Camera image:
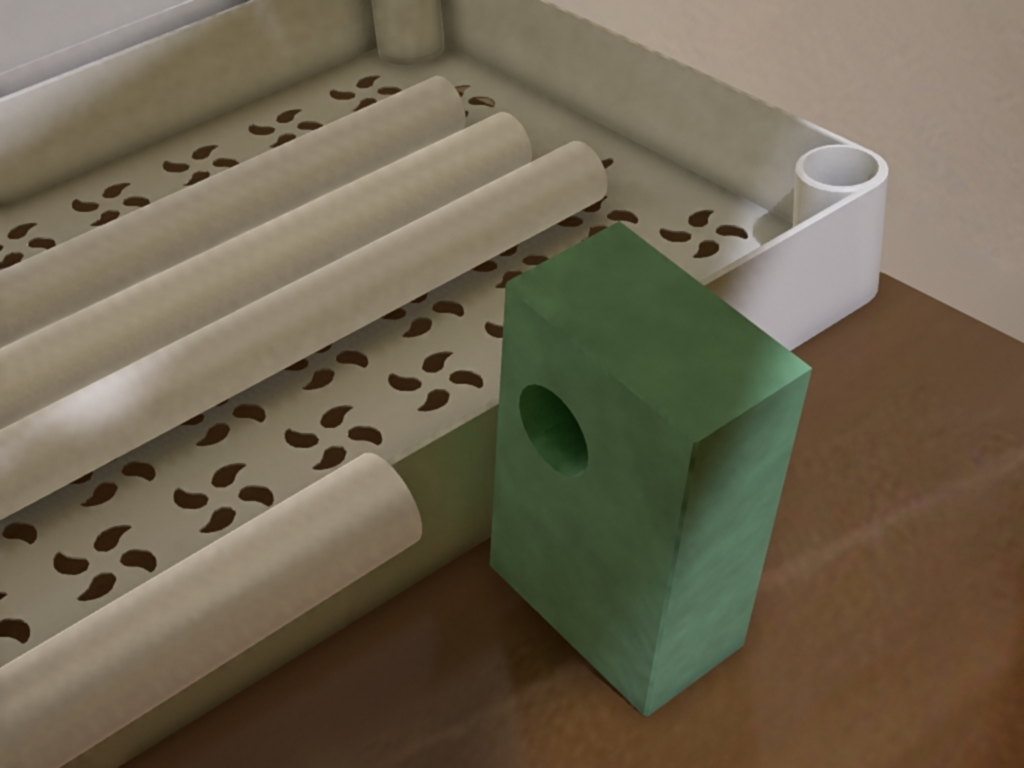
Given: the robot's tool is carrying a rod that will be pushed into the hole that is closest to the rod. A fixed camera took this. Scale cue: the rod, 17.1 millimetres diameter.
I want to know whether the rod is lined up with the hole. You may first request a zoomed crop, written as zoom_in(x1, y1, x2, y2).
zoom_in(70, 10, 700, 640)
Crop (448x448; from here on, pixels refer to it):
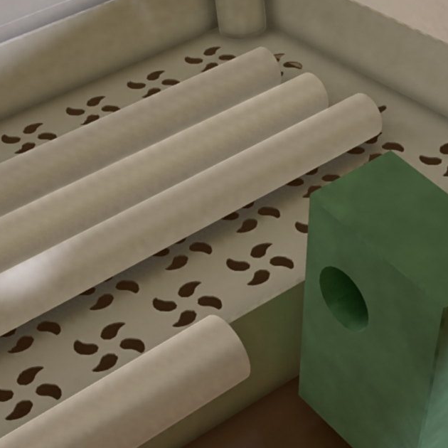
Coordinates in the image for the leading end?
(227, 346)
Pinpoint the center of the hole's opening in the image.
(343, 299)
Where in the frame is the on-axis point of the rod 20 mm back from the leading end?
(157, 389)
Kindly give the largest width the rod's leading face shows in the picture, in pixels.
73
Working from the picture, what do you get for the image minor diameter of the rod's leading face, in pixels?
28
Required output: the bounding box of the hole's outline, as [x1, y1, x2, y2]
[319, 266, 368, 332]
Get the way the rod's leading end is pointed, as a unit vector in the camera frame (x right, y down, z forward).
[0.76, -0.45, 0.47]
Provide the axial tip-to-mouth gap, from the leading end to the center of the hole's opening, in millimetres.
31.6
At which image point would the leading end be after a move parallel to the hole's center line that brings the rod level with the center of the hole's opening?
(329, 286)
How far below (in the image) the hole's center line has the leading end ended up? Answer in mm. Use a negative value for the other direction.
-4.5
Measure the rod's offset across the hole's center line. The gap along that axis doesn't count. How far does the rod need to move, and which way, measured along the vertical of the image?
4.5 mm toward the bottom
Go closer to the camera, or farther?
Closer.
